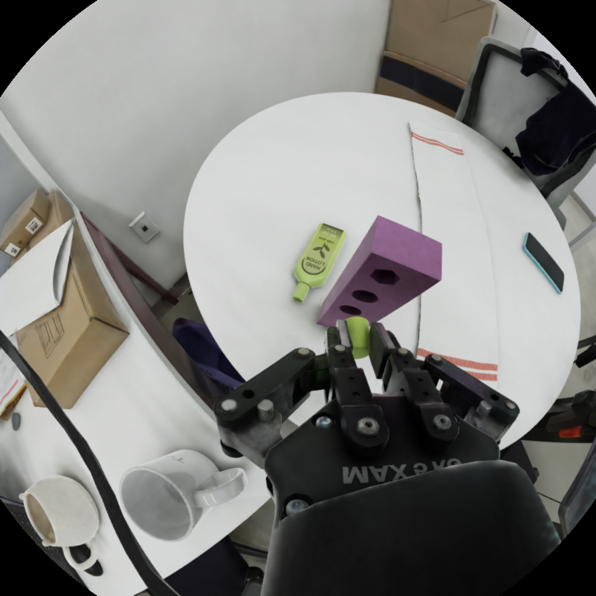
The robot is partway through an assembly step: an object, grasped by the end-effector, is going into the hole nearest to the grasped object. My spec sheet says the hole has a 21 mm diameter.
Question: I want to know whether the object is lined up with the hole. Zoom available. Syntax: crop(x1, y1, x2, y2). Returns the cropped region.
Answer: crop(320, 260, 430, 370)
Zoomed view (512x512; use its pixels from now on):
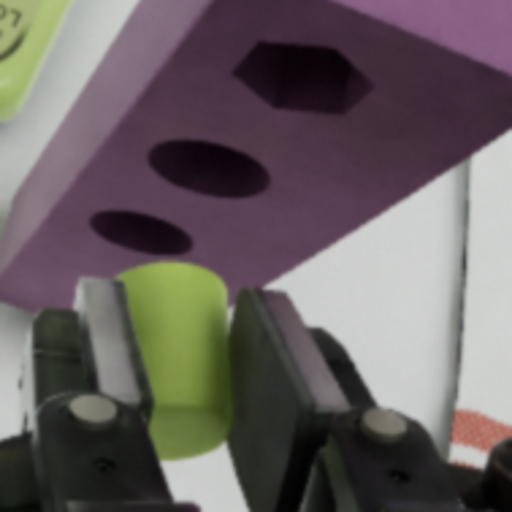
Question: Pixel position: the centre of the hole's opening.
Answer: (208, 170)
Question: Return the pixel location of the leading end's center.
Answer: (164, 295)
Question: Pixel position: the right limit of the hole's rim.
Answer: (270, 184)
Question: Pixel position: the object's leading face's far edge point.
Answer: (160, 328)
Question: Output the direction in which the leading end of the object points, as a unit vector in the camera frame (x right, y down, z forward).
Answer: [0.07, -0.78, 0.62]
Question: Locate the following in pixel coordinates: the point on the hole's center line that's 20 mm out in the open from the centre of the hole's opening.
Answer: (183, 282)
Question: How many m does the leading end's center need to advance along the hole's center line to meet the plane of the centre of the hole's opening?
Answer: 0.0240 m
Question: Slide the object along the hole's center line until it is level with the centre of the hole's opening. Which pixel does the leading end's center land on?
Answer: (196, 158)
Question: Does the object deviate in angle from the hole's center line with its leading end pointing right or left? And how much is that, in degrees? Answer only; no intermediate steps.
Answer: left, 15 deg
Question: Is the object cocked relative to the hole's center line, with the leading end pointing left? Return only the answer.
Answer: yes
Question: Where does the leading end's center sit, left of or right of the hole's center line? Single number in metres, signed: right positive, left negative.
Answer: -0.0025
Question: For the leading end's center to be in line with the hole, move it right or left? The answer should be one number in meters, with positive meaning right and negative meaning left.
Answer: 0.0025
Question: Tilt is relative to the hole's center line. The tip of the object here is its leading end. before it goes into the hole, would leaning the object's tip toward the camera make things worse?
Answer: no
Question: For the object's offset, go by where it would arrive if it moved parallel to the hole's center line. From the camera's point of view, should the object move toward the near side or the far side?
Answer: Toward the far side.
